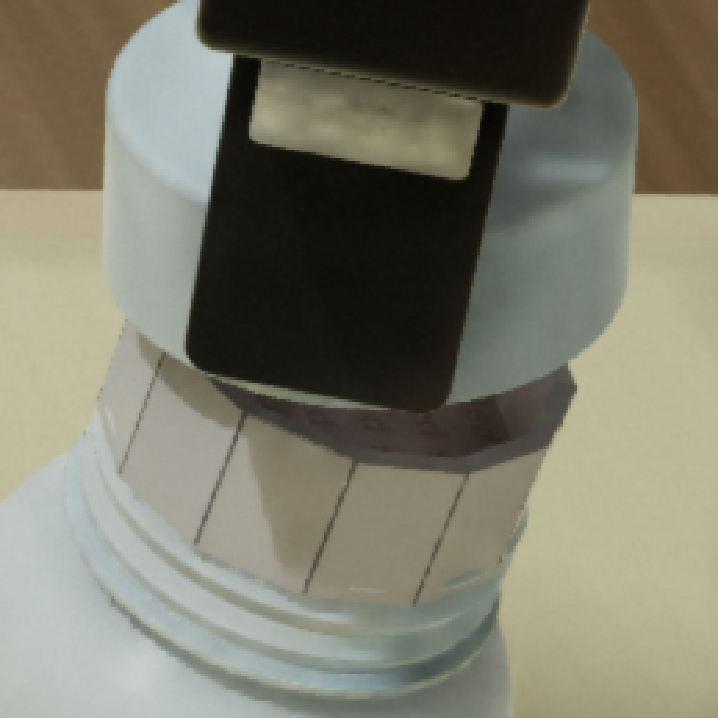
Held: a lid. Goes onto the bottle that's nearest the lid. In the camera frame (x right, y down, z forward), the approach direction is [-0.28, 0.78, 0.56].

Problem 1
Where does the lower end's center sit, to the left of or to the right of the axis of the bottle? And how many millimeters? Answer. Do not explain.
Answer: 1.9 mm left
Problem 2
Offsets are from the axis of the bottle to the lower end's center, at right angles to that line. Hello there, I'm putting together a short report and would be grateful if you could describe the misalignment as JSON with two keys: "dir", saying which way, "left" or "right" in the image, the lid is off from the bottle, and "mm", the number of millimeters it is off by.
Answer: {"dir": "left", "mm": 1.9}
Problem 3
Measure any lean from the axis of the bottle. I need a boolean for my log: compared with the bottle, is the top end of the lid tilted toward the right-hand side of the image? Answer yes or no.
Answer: no
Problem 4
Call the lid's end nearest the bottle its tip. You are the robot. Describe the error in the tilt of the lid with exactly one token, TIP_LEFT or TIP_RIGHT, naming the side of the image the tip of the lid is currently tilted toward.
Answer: TIP_RIGHT
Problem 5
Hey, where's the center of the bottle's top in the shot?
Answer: x=362, y=328
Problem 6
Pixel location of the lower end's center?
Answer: x=364, y=262
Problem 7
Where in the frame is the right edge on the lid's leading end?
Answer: x=623, y=300
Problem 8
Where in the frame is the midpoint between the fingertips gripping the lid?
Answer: x=339, y=227
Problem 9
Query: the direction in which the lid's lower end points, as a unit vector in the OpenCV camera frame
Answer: [-0.01, 0.83, 0.55]
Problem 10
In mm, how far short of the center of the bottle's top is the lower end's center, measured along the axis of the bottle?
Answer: 6.8 mm
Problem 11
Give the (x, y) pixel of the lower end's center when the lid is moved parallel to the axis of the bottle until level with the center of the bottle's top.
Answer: x=339, y=325
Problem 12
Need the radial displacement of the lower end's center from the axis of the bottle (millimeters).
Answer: 2.1
